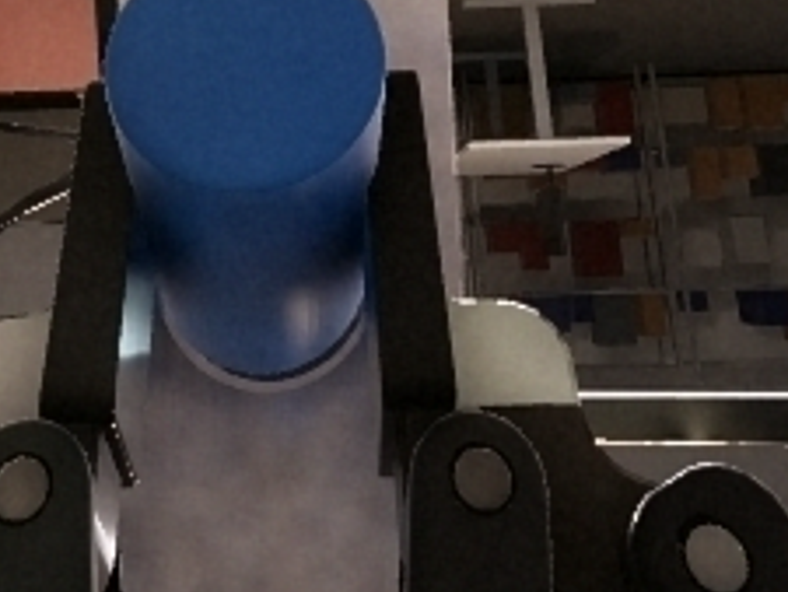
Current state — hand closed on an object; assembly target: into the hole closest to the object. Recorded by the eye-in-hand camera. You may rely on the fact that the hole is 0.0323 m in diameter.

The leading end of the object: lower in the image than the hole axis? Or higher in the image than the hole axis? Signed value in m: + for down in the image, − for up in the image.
-0.0002
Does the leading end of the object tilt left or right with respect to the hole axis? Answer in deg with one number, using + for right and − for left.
1
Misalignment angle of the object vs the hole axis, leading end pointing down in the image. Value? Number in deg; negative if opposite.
20
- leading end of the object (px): (262, 263)
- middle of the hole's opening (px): (266, 264)
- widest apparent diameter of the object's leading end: 214 px
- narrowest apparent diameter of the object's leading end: 206 px
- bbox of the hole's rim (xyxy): [154, 147, 378, 392]
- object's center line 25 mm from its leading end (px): (256, 186)
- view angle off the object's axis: 20°
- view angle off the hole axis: 1°
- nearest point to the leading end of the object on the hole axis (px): (266, 264)
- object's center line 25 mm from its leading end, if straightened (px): (259, 263)
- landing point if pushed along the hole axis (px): (263, 263)
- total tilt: 20°
